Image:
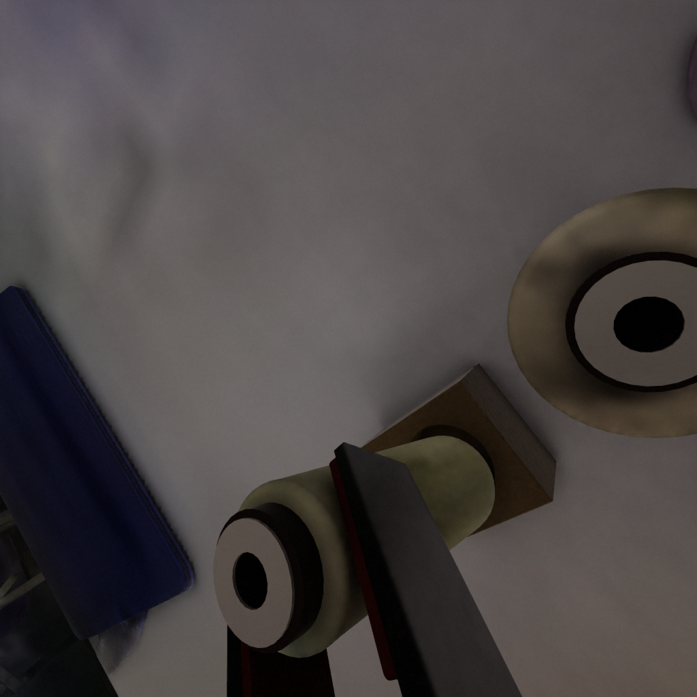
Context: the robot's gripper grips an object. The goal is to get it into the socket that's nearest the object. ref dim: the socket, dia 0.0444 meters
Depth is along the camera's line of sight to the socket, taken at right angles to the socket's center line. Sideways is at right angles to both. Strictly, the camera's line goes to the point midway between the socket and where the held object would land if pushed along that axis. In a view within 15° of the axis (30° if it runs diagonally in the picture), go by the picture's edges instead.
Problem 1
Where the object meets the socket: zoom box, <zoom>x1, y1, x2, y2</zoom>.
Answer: <zoom>220, 297, 620, 697</zoom>
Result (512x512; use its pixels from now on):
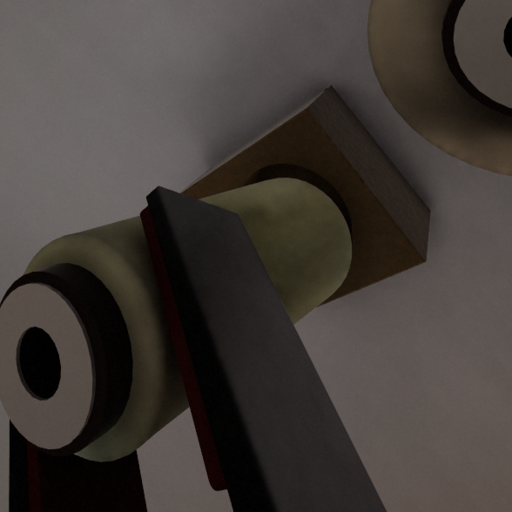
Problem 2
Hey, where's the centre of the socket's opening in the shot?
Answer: [291, 218]
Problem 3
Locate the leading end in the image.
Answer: [296, 235]
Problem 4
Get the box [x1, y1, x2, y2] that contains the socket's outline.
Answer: [238, 163, 351, 272]
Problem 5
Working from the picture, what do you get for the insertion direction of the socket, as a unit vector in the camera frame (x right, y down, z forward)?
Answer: [0.50, -0.16, 0.85]
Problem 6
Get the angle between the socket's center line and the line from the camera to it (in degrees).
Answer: 30.7°
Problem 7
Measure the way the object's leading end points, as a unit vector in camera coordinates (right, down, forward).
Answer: [0.57, 0.12, 0.81]
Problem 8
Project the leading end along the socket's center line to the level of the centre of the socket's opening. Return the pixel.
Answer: [305, 219]
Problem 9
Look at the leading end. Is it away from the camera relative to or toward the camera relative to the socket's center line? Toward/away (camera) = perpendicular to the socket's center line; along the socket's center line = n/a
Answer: Toward
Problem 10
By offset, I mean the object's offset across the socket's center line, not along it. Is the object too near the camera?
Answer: Yes
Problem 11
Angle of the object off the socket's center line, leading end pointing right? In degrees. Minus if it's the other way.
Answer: 11.7
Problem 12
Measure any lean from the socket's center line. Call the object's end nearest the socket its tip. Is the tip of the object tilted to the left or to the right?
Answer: The tip is tilted to the right.
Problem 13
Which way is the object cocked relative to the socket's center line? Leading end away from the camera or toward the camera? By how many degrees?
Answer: Away, 11.9°
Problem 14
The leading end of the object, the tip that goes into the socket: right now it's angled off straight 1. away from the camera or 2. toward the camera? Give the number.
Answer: 1
